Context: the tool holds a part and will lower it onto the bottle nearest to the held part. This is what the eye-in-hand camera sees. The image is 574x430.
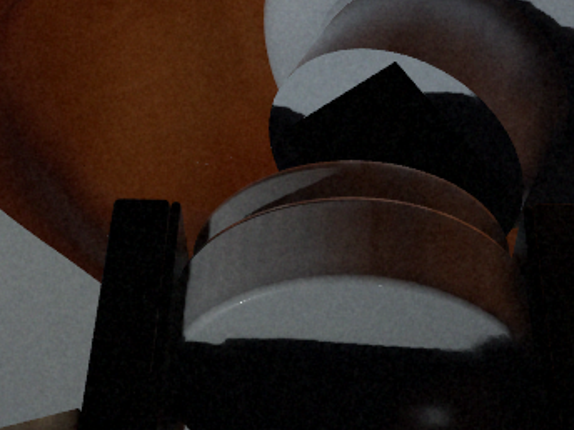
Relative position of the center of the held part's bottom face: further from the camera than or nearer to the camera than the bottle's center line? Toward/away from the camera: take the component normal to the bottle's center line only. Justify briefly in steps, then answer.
Leading end at (350,270), bottle at (390,165)
Gap along the axis ≈ 12.0 mm
Pushed straight on, it lands at (387,206)
Its miss has a component of 36.8 px further from the camera
Scale that way ≈ 5.94 px/mm
Offset = 36.8 / 5.94 = 6.2 mm
Answer: further
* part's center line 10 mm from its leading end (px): (350,342)
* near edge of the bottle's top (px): (445,71)
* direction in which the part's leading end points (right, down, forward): [0.04, -0.75, 0.66]
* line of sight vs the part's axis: 51°
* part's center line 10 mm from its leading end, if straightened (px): (315,330)
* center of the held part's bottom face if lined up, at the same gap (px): (352,229)
